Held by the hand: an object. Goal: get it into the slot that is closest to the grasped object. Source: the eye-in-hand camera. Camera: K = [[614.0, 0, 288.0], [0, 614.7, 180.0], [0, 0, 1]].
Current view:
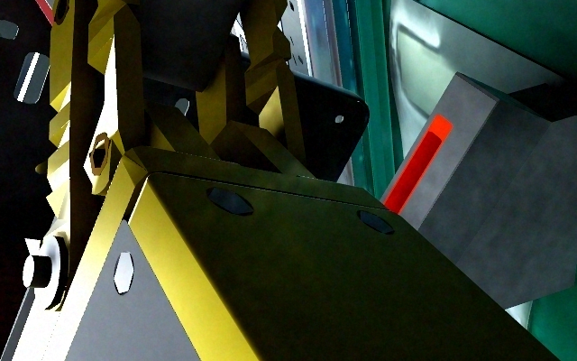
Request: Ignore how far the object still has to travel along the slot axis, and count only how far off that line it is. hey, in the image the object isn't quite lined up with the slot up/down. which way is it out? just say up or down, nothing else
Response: up

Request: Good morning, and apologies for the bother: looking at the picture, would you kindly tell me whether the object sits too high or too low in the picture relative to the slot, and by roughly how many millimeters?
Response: Too high, by 4.0 mm

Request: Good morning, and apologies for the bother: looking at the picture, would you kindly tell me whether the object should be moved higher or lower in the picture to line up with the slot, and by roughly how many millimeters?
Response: Lower, by 4.0 mm

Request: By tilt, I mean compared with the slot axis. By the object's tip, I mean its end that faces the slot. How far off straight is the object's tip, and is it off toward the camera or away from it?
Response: 4°, away from the camera

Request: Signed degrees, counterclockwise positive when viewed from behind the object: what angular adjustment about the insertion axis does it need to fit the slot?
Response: -2

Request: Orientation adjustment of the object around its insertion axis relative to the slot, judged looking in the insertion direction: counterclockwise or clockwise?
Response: clockwise

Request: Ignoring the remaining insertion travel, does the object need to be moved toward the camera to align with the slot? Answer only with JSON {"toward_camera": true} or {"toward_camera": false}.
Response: {"toward_camera": false}

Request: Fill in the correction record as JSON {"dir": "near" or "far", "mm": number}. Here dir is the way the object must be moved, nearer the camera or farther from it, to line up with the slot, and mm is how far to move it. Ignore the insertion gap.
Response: {"dir": "far", "mm": 2.7}

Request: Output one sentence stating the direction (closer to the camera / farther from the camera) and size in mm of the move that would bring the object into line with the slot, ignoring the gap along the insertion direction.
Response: Move it 2.7 mm farther from the camera.
